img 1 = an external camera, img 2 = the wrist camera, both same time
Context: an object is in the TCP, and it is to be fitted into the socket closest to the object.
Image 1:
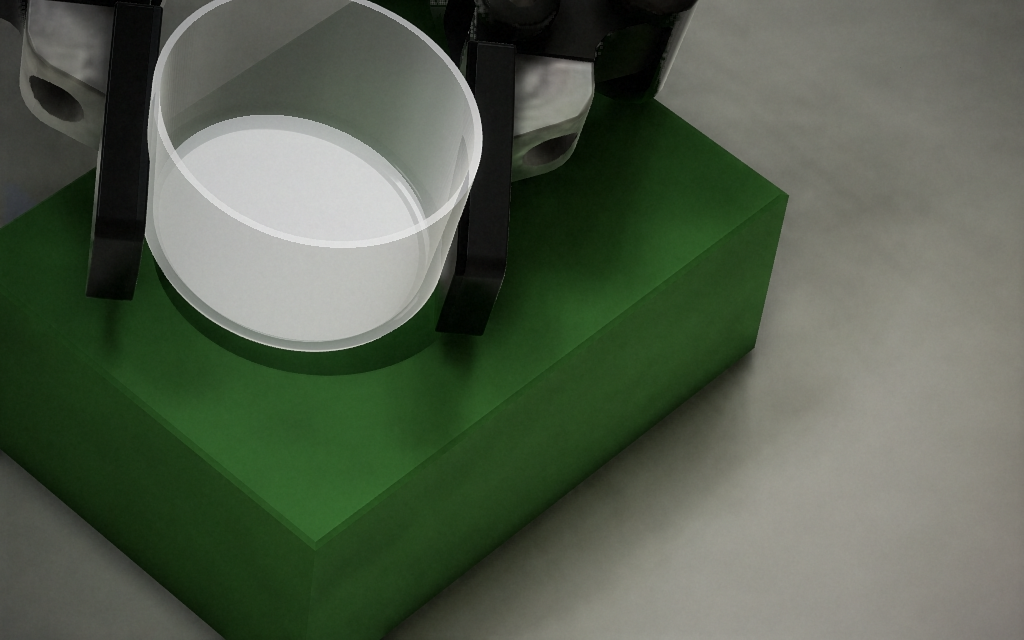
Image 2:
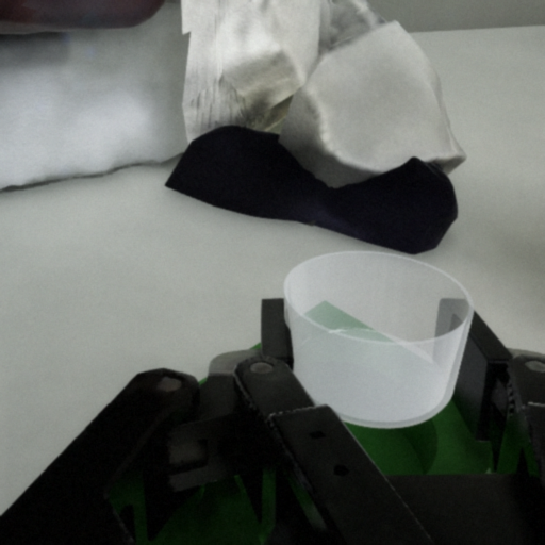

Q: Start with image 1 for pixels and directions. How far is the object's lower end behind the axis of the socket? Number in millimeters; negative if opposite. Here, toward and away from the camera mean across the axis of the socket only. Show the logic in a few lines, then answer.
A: Image 1: lower end at (290, 234), socket at (310, 255)
Image 2: lower end at (367, 376), socket at (350, 420)
Let g be the gap along the axis, d the offset away from image 1's camera, and s the offset to the right in image 1
s ≈ -3.2 mm
In image 1 it looks 2.7 mm out along the axis: 0.68 g + 0.73 d = 2.7
In image 2 it looks 12.2 mm out along the axis: 0.69 g - 0.7 d - 0.19 s = 12.2
Solving: g = 10.6 mm, d = -6.1 mm
Answer: -6.1
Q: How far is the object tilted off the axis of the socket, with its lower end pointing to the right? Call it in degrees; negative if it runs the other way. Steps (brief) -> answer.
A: Lower end at (290, 234)
20 mm back along its center line: (310, 146)
If it were straight, that would be at (298, 136)
The difference has a component of 12.3 px to the right
At about 7.27 px/mm, that's 12.3 / 7.27 = 1.7 mm
Its back end leans asin(1.7 / 20) = 5° that way, so its lower end points to the left
Answer: -5
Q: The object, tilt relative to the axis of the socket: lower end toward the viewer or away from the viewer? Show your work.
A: Lower end at (290, 234)
20 mm back along its center line: (310, 146)
If it were straight, that would be at (298, 136)
The difference has a component of 9.0 px toward the viewer
At about 5.17 px/mm, that's 9.0 / 5.17 = 1.7 mm
Its back end leans asin(1.7 / 20) = 5° that way, so its lower end points away from the viewer
Answer: Away
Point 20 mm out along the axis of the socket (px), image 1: (319, 159)
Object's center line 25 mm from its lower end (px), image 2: (375, 297)
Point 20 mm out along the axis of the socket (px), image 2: (363, 365)
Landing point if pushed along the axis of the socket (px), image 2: (360, 403)
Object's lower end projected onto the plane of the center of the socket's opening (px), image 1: (285, 285)
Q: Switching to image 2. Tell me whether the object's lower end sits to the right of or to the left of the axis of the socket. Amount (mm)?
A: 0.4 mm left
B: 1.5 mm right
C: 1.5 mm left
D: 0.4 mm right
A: B
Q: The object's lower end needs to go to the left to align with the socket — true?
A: Yes
